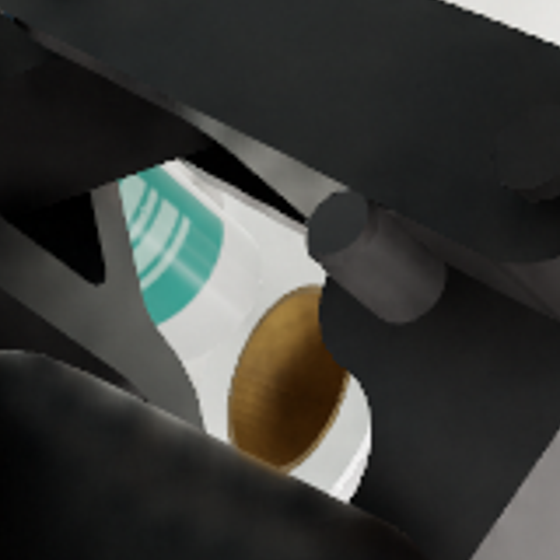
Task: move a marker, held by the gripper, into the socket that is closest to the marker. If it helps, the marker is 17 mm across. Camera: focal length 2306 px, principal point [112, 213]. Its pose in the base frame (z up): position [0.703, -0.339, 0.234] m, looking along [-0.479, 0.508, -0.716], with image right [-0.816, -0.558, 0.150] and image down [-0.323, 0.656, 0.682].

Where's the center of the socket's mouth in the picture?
[288, 380]

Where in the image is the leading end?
[199, 295]

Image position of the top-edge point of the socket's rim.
[320, 294]

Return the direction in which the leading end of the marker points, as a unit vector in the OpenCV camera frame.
[0.61, 0.51, 0.61]

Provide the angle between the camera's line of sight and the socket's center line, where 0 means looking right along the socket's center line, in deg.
56

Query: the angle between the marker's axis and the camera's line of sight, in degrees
49

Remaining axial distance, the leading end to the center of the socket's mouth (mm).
11 mm

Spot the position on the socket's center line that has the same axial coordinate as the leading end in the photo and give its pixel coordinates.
[205, 350]

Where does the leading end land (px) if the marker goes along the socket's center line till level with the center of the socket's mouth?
[280, 326]

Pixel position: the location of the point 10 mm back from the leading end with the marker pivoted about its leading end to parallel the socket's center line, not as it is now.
[123, 266]

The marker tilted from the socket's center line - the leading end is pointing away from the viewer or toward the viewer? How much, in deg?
11° away

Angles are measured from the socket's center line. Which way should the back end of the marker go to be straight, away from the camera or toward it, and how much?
Away from the camera, 11 degrees.

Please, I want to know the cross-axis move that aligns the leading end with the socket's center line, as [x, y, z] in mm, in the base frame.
[0.0, 1.1, 7.2]

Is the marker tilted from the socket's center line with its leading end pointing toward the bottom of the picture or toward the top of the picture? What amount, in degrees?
14° down

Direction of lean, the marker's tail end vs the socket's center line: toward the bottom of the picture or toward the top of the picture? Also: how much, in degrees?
14° up

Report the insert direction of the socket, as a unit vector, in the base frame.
[-1.00, 0.00, 0.00]

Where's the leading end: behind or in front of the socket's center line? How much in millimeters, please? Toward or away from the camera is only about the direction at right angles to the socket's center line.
5 mm behind

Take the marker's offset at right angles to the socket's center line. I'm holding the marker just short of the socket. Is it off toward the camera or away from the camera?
It's off away from the camera.

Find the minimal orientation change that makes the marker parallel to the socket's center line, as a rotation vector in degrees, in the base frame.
[0, 0, 18]
